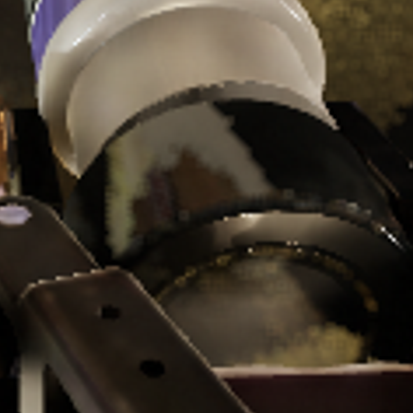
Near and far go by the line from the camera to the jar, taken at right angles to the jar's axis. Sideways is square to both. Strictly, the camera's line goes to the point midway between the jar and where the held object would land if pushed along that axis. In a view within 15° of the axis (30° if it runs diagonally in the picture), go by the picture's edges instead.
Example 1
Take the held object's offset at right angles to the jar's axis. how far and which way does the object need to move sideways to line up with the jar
1.8 mm right
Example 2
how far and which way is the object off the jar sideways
1.8 mm left
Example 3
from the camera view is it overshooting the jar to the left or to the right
to the left
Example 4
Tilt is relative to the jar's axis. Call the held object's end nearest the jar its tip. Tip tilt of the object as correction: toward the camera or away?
As correction, the tip should be tilted 6° toward the camera.
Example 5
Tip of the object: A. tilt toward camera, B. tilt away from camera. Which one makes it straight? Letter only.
A
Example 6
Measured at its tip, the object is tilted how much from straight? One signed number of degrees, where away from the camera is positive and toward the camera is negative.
+6°
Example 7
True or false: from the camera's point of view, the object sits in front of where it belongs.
False
